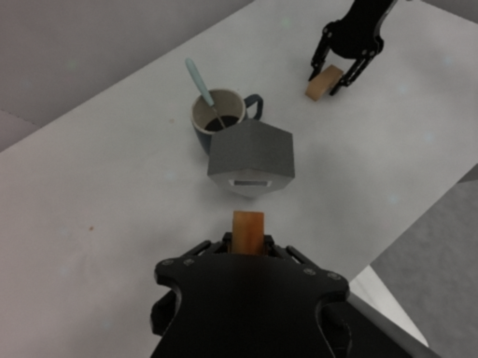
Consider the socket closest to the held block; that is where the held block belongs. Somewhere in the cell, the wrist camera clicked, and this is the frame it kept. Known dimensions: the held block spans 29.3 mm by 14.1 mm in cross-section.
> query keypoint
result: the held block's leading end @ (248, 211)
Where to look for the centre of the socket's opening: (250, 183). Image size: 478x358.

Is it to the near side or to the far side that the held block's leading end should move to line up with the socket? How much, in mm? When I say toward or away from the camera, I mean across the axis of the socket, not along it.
Unclear from this view: somewhere between 21.0 mm to the near side and 4.0 mm to the near side. I'd look again from closer, or from another side.
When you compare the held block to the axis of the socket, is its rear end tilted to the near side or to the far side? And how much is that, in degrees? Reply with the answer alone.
0°
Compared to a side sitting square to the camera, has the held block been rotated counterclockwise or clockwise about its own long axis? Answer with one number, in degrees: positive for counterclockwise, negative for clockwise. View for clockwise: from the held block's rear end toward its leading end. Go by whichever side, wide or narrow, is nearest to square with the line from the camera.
1
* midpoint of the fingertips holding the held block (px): (247, 243)
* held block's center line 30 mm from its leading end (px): (247, 244)
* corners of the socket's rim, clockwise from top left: (231, 180), (268, 181), (266, 186), (234, 185)
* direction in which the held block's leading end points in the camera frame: [0.05, -0.96, 0.27]
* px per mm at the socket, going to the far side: 0.2
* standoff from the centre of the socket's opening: 27.6 mm
